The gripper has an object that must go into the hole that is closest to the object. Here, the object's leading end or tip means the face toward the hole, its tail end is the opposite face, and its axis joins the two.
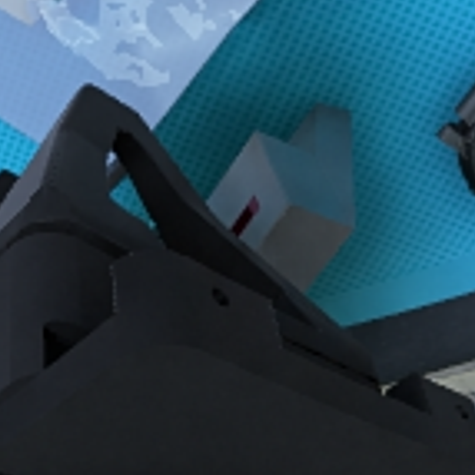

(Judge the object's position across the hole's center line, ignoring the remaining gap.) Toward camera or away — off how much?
15.6 mm toward the camera.
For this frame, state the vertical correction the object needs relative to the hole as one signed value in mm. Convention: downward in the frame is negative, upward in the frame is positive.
-3.8 mm
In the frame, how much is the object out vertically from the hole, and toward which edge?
3.8 mm, toward the top edge
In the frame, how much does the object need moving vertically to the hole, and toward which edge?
3.8 mm, toward the bottom edge
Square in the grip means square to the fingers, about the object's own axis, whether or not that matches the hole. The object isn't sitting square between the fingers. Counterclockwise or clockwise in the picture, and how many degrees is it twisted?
Counterclockwise, 5.5°
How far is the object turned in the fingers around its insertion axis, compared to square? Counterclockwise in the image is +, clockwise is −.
5.5°
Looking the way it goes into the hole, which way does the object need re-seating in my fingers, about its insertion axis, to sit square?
Clockwise
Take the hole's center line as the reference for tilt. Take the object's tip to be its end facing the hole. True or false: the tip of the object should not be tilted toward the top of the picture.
False
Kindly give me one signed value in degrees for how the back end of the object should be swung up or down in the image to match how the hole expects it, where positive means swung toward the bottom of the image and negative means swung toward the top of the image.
+10.5°
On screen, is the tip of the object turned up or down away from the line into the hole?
down
